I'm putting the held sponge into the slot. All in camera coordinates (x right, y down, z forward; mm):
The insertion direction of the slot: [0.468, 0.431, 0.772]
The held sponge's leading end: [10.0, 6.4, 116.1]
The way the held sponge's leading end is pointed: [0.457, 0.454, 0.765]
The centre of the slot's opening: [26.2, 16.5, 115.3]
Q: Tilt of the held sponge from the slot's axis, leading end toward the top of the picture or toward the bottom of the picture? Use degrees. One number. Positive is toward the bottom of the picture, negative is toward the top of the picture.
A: 1
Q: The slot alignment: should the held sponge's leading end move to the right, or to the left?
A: right
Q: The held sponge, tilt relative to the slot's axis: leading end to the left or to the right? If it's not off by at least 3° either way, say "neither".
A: neither
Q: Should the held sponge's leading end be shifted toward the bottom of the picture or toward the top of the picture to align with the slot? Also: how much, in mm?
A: 9 mm down
